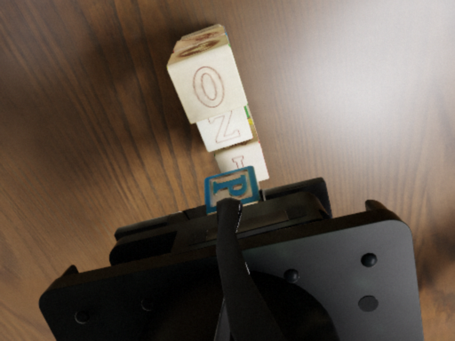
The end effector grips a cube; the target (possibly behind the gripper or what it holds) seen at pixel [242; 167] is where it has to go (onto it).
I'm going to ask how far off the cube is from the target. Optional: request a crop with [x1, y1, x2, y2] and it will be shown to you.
[170, 80, 320, 230]
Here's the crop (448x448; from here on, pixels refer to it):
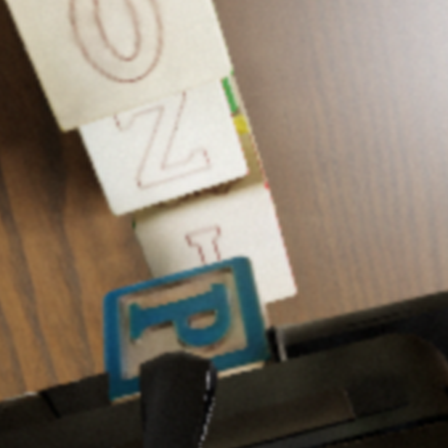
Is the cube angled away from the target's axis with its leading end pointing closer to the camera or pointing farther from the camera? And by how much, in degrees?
8 deg closer
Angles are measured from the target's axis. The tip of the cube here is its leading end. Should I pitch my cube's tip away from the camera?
Yes.
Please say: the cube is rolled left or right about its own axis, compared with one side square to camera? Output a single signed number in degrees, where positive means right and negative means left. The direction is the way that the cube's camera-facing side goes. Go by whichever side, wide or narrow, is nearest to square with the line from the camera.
-10
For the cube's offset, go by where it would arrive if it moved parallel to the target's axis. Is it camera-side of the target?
No.
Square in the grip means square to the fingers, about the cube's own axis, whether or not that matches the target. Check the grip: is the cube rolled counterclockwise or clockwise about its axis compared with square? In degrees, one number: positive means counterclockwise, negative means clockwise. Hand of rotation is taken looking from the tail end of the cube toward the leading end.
2
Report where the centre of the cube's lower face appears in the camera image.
(195, 325)
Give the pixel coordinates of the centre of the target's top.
(217, 262)
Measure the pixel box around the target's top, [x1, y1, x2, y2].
[131, 186, 298, 332]
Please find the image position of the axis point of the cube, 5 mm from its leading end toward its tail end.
(197, 342)
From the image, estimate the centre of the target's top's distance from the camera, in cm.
20.7 cm
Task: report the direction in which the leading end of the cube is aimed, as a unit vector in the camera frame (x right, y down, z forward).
[-0.07, -0.63, 0.77]
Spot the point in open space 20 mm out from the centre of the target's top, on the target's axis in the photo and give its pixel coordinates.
(227, 313)
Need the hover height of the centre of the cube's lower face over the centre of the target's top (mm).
20
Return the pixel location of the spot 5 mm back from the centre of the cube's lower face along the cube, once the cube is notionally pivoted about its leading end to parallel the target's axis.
(197, 340)
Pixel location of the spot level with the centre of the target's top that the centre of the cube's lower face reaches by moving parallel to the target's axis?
(188, 274)
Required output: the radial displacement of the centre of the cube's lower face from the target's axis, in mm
7
